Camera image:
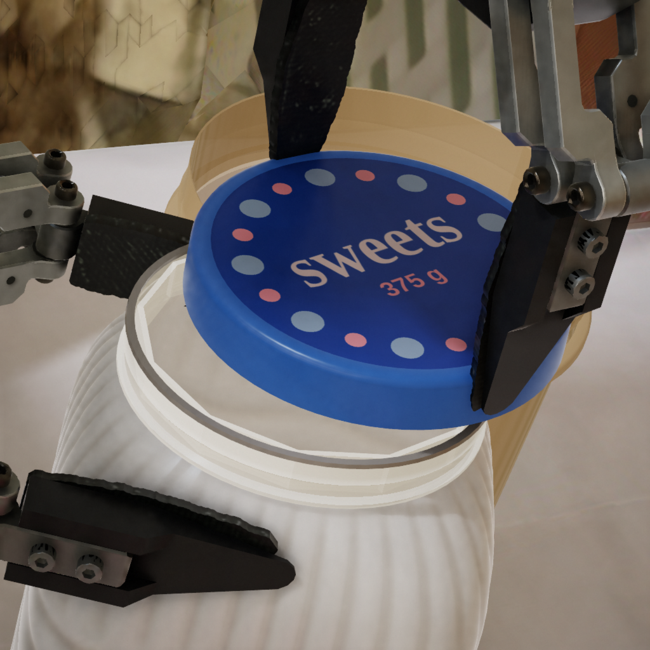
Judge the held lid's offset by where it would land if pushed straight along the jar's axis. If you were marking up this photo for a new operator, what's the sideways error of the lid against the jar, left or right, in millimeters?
Right, 11.1 mm

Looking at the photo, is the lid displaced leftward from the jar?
No

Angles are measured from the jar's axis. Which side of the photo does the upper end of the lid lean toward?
The left.

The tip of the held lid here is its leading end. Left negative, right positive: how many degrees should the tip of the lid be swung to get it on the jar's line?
-3°

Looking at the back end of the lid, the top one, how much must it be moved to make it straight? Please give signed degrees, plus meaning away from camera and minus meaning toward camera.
+2°

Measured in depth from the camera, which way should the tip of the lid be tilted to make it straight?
Toward the camera

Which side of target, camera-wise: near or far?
Far.

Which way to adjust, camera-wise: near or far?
Near.

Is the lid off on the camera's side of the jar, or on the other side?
the other side
